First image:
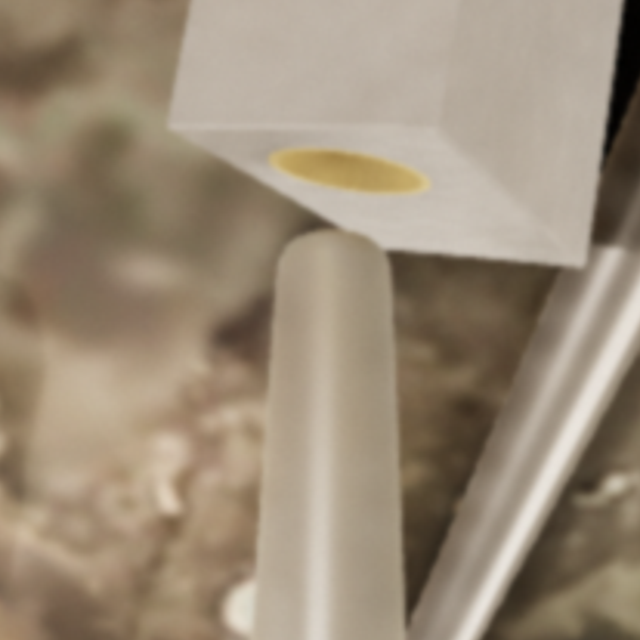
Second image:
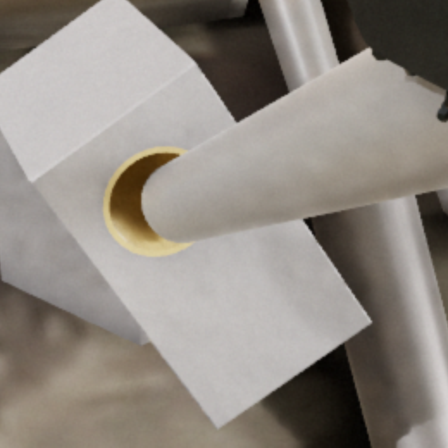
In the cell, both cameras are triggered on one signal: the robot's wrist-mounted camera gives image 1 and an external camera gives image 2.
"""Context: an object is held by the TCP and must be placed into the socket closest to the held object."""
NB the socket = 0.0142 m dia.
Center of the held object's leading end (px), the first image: (334, 258)
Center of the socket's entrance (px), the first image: (349, 172)
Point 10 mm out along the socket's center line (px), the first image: (333, 269)
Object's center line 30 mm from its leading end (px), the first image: (330, 545)
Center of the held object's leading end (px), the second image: (177, 203)
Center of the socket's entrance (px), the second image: (160, 202)
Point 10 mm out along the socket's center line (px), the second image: (181, 229)
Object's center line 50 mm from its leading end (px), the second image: (347, 138)
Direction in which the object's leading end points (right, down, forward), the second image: [-0.16, 0.17, 0.97]
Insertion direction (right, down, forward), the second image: [-0.13, -0.32, 0.94]
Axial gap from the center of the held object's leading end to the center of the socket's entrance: 9.5 mm
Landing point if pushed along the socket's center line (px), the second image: (157, 178)
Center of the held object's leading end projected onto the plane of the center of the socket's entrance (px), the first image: (350, 163)
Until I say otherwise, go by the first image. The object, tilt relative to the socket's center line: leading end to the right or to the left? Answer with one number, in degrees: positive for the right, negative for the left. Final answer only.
-6.8
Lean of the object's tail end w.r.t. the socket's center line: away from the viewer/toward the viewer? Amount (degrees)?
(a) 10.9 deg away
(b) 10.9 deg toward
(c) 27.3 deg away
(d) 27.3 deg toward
d
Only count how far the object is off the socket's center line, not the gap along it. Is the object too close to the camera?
Yes.
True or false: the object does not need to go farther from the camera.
False
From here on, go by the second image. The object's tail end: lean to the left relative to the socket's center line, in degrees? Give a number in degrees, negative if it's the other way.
-2.8
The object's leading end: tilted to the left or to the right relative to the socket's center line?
Left
